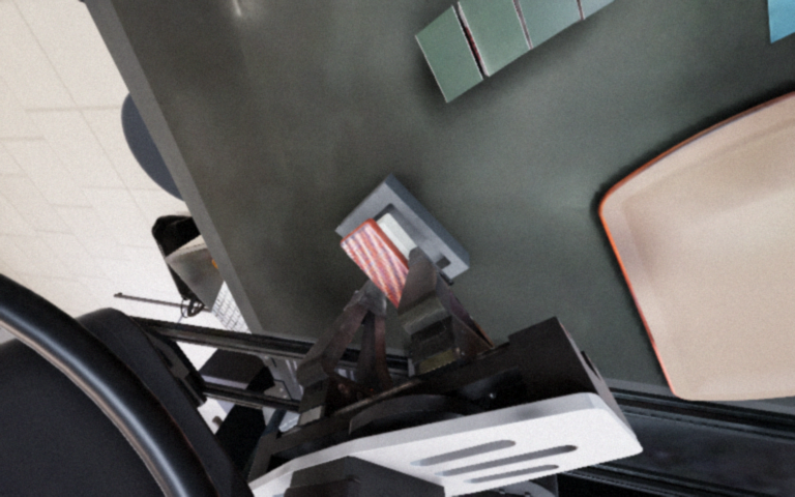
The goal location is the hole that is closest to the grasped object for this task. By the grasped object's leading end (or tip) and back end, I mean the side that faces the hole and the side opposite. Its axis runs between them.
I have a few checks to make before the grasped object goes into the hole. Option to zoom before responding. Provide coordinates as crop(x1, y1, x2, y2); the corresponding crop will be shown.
crop(320, 110, 540, 330)
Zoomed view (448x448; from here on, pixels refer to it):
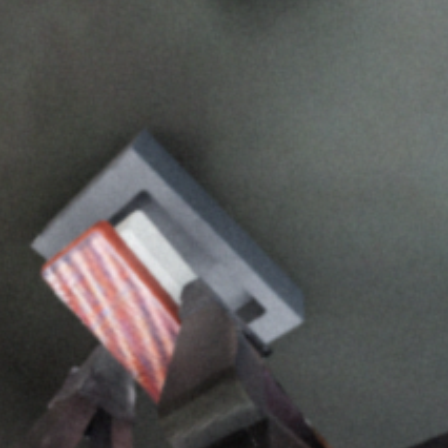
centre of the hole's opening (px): [176, 277]
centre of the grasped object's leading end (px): [167, 309]
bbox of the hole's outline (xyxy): [83, 187, 268, 352]
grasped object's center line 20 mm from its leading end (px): [158, 337]
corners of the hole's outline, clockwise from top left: [83, 242], [143, 187], [268, 311], [203, 352]
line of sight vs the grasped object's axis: 29°
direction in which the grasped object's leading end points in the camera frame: [0.17, -0.42, 0.89]
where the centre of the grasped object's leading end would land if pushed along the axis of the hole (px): [183, 261]
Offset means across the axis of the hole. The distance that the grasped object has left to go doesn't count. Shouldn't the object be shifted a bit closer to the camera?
No
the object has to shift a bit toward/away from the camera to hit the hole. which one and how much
away, 8.1 mm
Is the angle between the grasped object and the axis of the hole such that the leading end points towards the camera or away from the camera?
away
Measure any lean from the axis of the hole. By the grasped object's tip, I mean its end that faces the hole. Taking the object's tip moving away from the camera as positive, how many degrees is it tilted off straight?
8°
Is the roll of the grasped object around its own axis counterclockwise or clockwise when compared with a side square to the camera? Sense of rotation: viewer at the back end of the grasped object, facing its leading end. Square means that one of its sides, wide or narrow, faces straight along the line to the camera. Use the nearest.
clockwise
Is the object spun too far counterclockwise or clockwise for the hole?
Clockwise
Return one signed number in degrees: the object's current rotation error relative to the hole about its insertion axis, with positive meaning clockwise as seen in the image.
4
